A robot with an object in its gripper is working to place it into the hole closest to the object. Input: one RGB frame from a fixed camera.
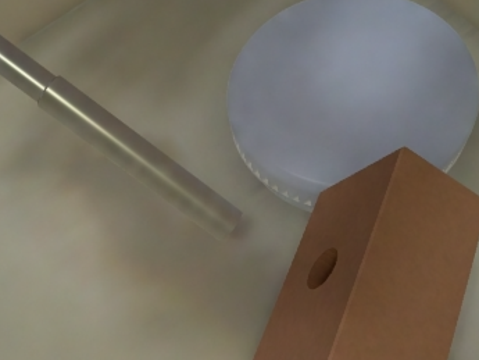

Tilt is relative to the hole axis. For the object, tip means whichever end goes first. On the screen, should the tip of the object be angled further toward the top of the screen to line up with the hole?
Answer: Yes

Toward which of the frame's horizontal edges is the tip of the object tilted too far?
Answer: Toward the bottom edge

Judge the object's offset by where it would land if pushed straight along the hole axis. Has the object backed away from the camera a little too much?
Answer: No

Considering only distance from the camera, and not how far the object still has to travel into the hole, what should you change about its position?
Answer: Move it farther from the camera

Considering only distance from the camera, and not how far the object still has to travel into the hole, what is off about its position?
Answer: It is too close to the camera

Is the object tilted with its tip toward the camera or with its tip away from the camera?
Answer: It's tilted 3° with its tip toward the camera.

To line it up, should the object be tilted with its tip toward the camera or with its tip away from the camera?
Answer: Tilt it 3° with its tip away from the camera.

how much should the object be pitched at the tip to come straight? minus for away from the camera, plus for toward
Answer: -3°

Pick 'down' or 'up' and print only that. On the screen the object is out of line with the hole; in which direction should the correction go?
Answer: up

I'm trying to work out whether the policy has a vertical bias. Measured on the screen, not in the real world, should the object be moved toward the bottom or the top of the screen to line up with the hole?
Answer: Top
